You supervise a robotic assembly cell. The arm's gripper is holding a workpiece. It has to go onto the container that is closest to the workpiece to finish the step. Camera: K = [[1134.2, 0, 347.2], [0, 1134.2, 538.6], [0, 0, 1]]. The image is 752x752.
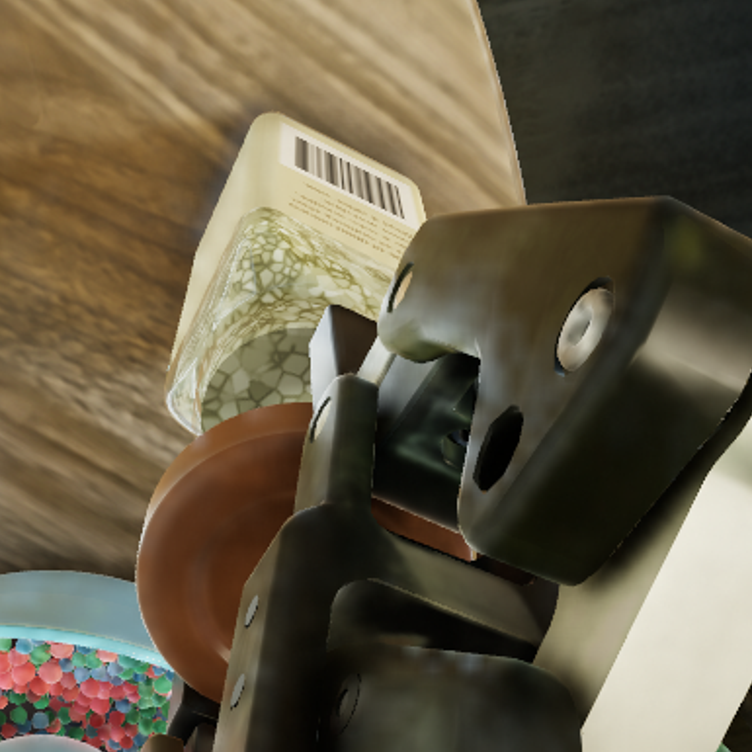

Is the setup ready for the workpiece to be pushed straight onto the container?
No. Tilt the workpiece's rear end 5° away from the camera, pivoting on its leading end. Move the workpiece 2.1 mm toward the camera. Then slide it straight on.
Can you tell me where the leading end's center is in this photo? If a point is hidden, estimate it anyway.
(303, 549)
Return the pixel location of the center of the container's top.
(304, 428)
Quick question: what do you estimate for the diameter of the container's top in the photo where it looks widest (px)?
225 px
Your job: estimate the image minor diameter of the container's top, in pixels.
200 px
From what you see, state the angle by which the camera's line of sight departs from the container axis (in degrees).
29°
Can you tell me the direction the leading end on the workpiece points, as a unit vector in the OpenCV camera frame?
[-0.06, -0.50, 0.87]
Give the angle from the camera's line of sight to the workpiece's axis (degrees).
30°
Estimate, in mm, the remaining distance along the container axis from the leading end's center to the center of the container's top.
31.1 mm
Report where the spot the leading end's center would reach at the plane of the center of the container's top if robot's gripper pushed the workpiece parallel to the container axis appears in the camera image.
(303, 440)
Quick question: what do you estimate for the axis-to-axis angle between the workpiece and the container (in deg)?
5°
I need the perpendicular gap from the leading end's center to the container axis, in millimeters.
2.1 mm
